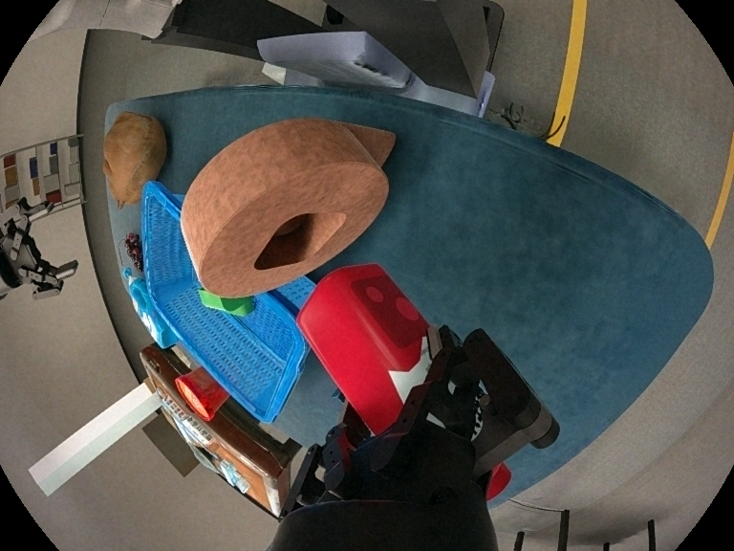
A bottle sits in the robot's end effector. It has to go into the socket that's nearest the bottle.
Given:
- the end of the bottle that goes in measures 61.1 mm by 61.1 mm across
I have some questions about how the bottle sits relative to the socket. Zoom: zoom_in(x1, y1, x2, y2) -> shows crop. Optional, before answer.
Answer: zoom_in(240, 181, 610, 551)
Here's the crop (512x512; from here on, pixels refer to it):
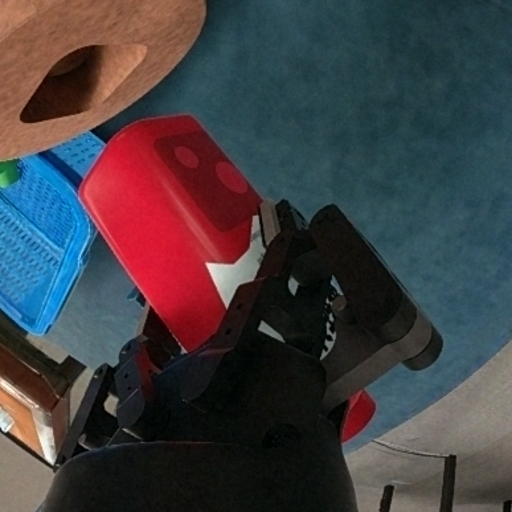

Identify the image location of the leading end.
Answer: (134, 153)

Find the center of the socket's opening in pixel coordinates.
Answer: (83, 84)

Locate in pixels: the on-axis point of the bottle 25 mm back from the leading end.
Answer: (162, 191)

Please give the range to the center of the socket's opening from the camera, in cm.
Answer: 20.3 cm

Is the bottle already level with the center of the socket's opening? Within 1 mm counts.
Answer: no

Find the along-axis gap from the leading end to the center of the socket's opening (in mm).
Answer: 41.4

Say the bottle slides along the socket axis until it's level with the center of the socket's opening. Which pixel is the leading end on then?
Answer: (95, 89)

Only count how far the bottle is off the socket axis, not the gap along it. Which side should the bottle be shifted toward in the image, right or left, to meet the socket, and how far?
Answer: Left, 4.1 mm

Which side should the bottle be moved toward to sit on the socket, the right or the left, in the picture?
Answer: left

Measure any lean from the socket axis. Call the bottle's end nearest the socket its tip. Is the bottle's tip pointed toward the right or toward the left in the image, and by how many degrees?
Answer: Toward the left, 4°

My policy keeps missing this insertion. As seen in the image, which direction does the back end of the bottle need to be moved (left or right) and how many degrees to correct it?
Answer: Left, 4 degrees

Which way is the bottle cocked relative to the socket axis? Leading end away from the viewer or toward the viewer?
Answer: away

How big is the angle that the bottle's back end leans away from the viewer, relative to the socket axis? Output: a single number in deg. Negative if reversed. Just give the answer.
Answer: -11

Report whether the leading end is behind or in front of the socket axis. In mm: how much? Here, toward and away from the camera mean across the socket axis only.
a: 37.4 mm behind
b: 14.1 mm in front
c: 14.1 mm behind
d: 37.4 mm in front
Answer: c

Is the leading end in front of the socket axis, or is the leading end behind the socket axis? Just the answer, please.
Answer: behind

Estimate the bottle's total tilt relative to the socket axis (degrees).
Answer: 12
